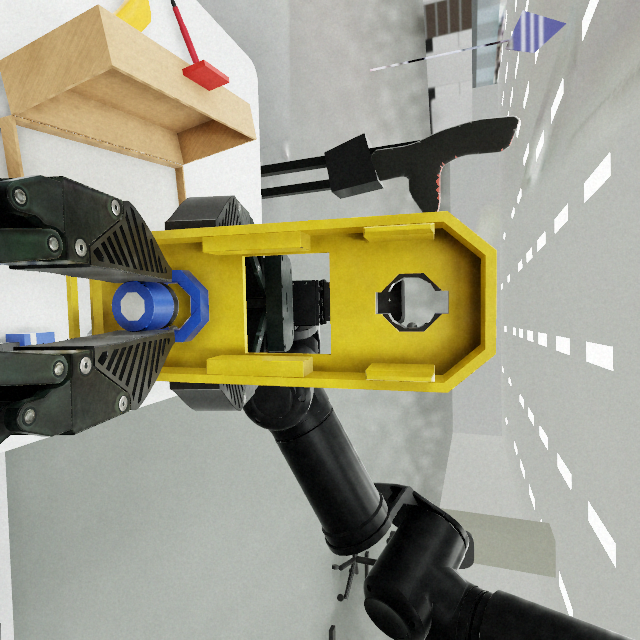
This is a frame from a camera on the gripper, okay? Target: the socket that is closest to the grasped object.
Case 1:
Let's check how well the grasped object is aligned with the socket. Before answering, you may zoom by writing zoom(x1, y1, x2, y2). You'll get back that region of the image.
zoom(120, 260, 220, 360)
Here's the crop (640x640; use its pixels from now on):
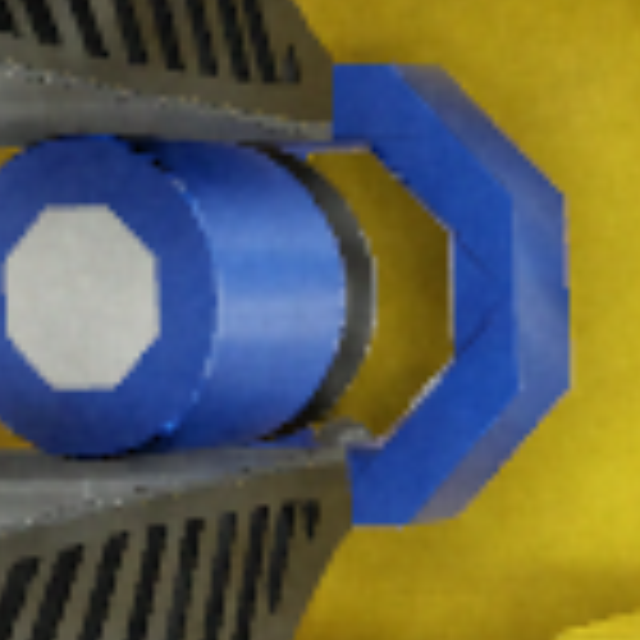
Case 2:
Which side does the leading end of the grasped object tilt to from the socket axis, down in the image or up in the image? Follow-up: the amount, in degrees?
1 degree down
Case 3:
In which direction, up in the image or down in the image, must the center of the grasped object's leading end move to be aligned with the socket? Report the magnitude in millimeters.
0 mm
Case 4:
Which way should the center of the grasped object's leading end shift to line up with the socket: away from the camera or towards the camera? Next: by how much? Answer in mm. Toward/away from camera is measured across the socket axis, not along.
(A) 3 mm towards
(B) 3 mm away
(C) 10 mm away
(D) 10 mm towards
B
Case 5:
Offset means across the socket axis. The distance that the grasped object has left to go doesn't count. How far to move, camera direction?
3 mm away from the camera.
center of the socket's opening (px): [310, 295]
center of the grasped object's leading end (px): [265, 292]
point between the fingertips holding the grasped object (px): [153, 296]
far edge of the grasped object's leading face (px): [145, 298]
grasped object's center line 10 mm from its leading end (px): [175, 295]
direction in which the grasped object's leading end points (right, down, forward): [0.27, -0.05, 0.96]
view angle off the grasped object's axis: 36 degrees
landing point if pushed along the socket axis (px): [347, 288]
